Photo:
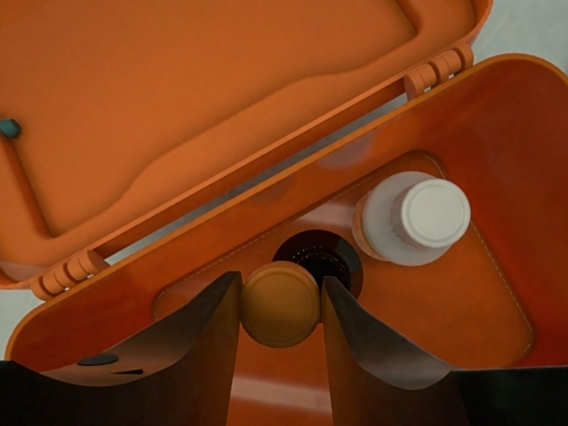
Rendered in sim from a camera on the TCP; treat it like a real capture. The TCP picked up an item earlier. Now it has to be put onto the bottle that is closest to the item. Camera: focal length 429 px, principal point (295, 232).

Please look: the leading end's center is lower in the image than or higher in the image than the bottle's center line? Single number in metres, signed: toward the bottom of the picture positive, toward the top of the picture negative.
0.0051
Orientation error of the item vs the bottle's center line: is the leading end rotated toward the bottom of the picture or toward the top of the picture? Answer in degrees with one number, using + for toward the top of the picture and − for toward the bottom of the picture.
1
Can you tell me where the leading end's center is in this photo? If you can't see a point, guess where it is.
(281, 300)
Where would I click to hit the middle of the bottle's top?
(318, 283)
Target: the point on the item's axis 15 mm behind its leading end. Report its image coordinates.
(279, 306)
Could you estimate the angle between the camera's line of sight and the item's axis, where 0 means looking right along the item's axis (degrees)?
9°
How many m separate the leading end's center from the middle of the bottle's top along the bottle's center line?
Hard to tell from nearly end-on: probably 0.0080 to 0.0260 m. A look from the side would settle it.
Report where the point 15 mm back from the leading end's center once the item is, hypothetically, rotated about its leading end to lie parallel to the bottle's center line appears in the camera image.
(278, 306)
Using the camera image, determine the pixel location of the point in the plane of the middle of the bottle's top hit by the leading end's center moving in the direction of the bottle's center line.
(282, 296)
